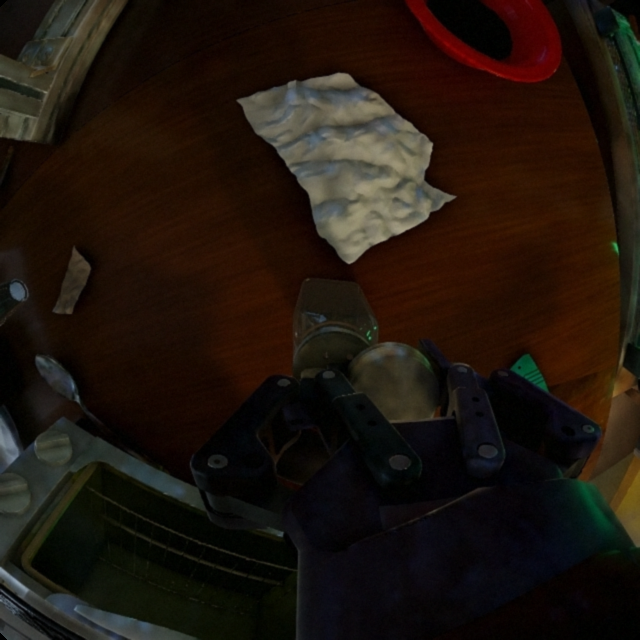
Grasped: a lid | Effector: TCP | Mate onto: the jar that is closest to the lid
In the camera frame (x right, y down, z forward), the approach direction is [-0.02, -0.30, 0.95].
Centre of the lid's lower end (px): (389, 389)
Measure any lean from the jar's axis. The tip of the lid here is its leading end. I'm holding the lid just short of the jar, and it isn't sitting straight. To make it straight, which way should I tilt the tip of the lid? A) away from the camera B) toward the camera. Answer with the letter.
B
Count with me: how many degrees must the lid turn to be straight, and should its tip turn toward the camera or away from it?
2 degrees, toward the camera.
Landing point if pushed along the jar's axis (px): (388, 386)
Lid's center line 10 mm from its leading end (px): (394, 399)
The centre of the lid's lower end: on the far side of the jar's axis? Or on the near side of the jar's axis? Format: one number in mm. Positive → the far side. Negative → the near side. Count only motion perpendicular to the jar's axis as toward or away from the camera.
+13.9
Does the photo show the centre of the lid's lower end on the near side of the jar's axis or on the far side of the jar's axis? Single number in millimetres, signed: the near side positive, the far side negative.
-13.9
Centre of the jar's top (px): (336, 375)
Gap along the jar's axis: 2.5 mm
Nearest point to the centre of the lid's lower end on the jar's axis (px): (337, 378)
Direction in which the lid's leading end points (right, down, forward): [0.00, -0.26, 0.96]
